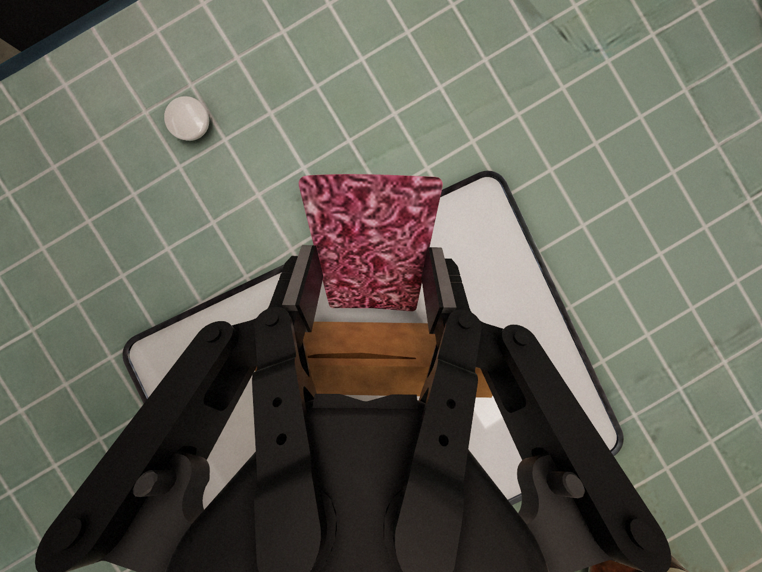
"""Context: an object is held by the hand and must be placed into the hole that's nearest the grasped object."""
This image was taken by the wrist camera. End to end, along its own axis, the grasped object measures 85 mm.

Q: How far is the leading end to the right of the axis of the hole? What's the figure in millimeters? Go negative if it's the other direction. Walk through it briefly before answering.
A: Leading end at (372, 309), hole at (361, 355)
Gap along the axis ≈ 5.9 mm
Pushed straight in, it lands at (373, 316)
Its miss has a component of 12.6 px right
Scale that way ≈ 1.67 px/mm
Offset = 12.6 / 1.67 = 7.5 mm
So: 7.5
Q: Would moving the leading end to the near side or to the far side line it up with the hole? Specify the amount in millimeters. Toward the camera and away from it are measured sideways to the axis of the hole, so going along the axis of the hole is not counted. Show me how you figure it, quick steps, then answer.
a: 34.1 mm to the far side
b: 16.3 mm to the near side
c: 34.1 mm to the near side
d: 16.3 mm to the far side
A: Leading end at (372, 309), hole at (361, 355)
Gap along the axis ≈ 5.9 mm
Pushed straight in, it lands at (373, 316)
Its miss has a component of 38.2 px to the far side
Scale that way ≈ 1.12 px/mm
Offset = 38.2 / 1.12 = 34.1 mm
So: c
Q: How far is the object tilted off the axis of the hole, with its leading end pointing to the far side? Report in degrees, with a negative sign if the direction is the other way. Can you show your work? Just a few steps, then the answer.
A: If it were straight, the object would be seen about 55° from end-on
It's seen about 36° from end-on
Its back end leans 55 - 36 = 19° to the near side, so its leading end points to the far side
So: 19
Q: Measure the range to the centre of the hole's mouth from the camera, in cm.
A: 13.1 cm
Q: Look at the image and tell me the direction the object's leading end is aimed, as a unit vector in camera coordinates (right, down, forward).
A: [-0.02, 0.67, 0.74]
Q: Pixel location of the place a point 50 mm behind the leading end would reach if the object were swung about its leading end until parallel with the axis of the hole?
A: (371, 234)
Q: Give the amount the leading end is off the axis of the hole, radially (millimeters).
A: 35.0 mm
